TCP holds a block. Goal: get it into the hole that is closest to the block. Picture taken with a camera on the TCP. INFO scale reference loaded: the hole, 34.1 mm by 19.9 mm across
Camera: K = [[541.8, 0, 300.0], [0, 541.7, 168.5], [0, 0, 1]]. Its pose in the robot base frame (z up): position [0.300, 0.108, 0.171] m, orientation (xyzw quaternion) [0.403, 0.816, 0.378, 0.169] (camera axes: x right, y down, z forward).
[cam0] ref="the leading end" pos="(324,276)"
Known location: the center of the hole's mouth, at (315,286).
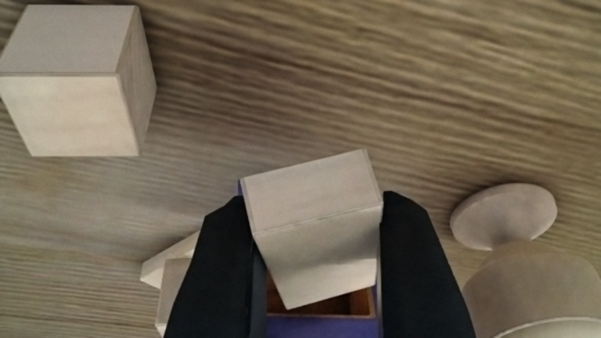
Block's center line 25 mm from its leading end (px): (320,248)
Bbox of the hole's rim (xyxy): [263, 257, 370, 315]
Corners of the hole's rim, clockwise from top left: (264,257), (363,261), (370,315), (263,313)
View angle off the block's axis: 18°
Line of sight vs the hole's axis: 30°
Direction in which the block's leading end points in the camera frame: [0.09, 0.48, 0.87]
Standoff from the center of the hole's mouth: 10.2 mm
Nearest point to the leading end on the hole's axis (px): (320,269)
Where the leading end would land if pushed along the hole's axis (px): (319,292)
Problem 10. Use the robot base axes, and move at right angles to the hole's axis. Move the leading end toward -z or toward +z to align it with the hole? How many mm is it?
2.2 mm -z
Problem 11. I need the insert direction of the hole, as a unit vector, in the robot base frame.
[0.86, 0.51, 0.00]
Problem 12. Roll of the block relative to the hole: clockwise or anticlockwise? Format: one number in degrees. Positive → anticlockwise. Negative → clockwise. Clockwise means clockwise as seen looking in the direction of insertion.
12
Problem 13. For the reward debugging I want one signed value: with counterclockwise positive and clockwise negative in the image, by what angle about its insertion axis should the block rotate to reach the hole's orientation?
-12°
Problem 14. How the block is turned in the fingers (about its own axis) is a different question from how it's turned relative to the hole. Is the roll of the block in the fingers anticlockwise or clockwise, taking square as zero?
Anticlockwise
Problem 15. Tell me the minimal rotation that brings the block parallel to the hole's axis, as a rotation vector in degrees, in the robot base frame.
[6, -11, -13]
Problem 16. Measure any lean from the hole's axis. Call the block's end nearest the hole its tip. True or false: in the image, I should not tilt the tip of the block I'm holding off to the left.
False
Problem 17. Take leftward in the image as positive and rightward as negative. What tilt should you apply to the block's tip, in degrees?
8°
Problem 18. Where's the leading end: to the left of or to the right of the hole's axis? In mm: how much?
1.7 mm right
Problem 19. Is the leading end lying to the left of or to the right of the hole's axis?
Right
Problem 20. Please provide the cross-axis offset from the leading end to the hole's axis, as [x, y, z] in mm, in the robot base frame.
[0.5, -0.9, -2.2]
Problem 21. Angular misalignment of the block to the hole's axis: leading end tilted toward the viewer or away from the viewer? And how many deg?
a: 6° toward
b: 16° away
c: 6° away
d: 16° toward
b
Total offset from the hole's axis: 2.4 mm
